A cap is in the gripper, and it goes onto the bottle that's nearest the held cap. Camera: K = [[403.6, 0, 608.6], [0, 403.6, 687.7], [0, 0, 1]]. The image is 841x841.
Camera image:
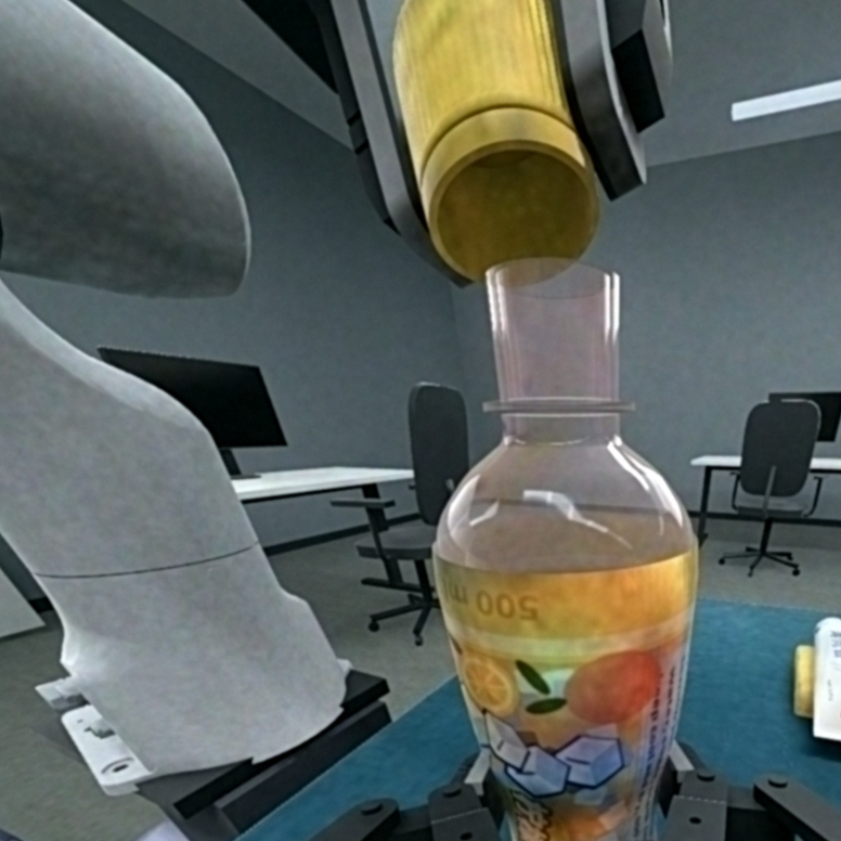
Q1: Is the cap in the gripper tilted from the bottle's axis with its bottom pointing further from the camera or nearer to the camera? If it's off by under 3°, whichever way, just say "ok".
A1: nearer
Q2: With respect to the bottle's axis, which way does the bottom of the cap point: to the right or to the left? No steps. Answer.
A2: right
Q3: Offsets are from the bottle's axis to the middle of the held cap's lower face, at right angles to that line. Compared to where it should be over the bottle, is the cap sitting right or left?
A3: left
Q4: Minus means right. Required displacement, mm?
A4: -6 mm
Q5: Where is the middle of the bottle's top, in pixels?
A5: [553, 280]
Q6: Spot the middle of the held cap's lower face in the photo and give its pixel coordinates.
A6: [516, 227]
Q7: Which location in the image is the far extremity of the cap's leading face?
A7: [526, 285]
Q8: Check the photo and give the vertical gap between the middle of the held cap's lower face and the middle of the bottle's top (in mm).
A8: 7
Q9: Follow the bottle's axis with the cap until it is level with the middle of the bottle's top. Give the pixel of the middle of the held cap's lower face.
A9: [521, 279]
